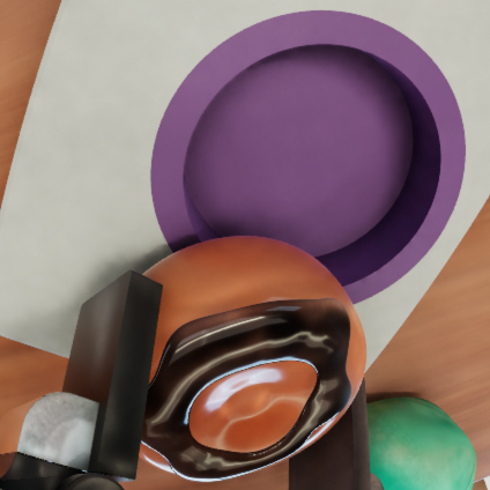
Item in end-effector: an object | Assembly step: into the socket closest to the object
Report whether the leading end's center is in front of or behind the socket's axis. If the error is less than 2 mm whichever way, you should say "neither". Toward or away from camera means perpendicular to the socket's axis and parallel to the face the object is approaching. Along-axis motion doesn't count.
Behind

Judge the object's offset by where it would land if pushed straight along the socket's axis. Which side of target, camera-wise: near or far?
Far.

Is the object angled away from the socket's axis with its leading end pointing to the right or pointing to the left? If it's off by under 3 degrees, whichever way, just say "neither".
Left

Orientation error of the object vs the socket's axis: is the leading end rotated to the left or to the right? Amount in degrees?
Left, 11 degrees
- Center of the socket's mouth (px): x=320, y=181
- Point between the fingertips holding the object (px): x=241, y=327
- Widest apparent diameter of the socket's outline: 265 px
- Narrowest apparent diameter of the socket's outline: 239 px
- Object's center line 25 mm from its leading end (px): x=253, y=410
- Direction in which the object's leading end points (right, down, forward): [-0.23, -0.46, 0.86]
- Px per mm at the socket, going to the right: 4.3
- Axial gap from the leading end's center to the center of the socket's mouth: 7.6 mm
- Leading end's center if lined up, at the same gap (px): x=329, y=195
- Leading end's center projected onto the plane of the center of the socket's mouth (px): x=219, y=317
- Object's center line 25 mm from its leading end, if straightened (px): x=230, y=413
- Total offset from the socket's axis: 43.7 mm
